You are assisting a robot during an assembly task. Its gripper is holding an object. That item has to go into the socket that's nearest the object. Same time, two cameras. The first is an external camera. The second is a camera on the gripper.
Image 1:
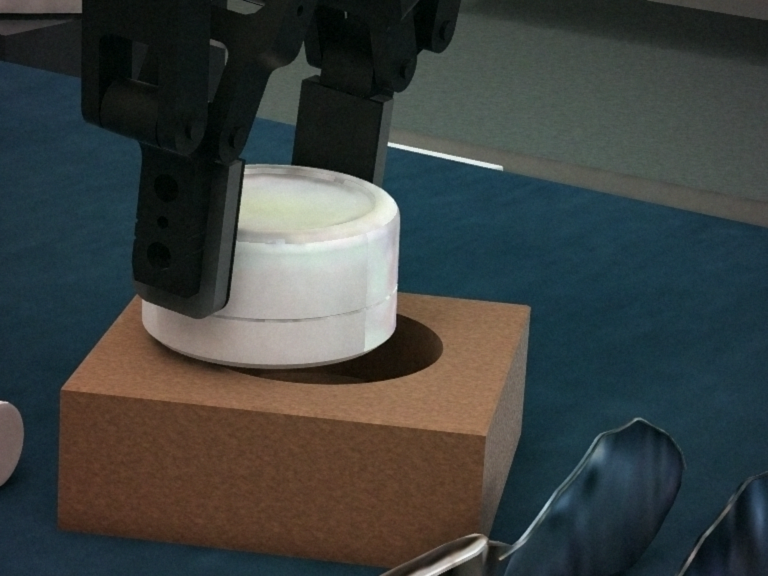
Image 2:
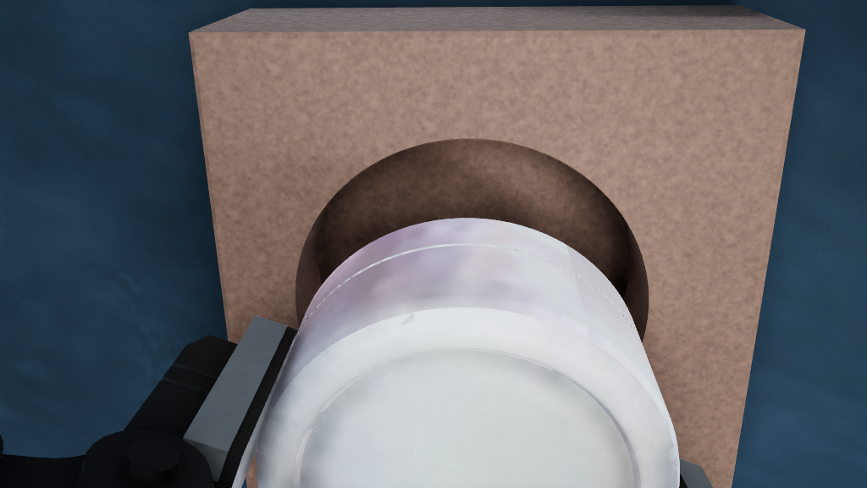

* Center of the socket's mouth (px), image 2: [469, 310]
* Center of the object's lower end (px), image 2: [466, 373]
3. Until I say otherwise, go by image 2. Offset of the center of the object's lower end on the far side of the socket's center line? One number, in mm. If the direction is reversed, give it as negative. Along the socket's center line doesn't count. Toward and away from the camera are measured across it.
+11
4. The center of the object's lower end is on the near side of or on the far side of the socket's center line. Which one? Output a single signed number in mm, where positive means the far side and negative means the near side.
+11
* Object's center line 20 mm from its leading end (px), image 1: [271, 245]
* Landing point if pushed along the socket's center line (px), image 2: [467, 367]
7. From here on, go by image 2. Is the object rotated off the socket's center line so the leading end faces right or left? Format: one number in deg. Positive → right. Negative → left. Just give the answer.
-1.4
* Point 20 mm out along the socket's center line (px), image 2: [465, 372]
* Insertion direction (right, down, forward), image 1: [-0.06, 0.95, 0.31]
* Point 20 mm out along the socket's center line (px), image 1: [319, 259]
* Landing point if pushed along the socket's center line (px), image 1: [268, 334]
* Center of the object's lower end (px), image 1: [269, 326]
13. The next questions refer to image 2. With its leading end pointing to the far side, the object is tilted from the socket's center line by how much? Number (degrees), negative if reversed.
-0.8
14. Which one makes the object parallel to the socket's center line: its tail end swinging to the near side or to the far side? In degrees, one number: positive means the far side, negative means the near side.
-0.8
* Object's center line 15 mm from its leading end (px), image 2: [466, 425]
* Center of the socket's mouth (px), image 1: [315, 340]
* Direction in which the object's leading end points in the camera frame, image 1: [-0.04, 0.94, 0.33]
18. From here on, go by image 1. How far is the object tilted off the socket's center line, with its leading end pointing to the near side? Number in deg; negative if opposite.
-1.2
